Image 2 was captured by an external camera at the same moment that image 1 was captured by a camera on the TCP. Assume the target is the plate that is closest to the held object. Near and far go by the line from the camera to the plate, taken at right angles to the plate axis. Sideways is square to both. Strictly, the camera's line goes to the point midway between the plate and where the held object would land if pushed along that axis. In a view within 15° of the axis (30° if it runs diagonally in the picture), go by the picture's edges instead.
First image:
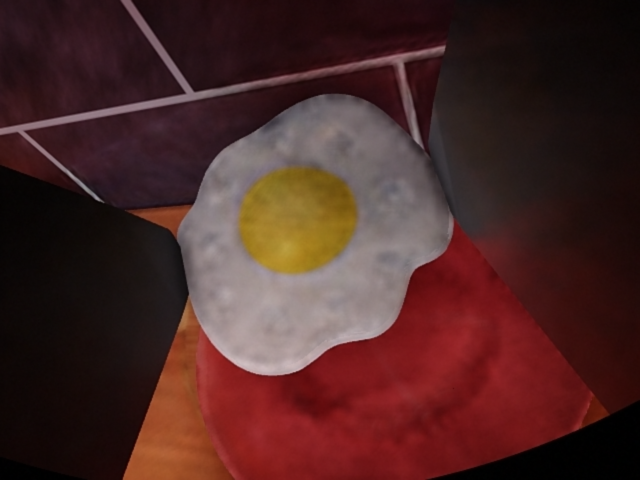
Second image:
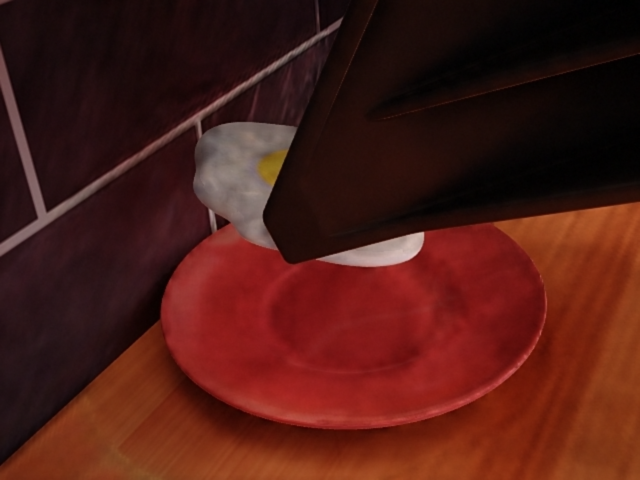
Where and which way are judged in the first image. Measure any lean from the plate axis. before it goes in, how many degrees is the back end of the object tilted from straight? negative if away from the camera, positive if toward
+17°
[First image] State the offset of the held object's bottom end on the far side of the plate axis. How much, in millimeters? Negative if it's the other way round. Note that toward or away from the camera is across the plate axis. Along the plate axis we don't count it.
+10.7
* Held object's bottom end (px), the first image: [306, 228]
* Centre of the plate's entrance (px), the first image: [378, 314]
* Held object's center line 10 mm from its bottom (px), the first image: [294, 210]
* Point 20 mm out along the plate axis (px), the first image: [356, 274]
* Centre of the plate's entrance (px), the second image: [353, 284]
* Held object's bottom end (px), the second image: [304, 198]
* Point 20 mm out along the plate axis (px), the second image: [350, 216]
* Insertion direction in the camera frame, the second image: [0.06, 0.84, 0.53]
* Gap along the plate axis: 28.4 mm
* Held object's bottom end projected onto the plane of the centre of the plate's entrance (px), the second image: [312, 298]
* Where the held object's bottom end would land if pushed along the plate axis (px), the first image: [345, 289]
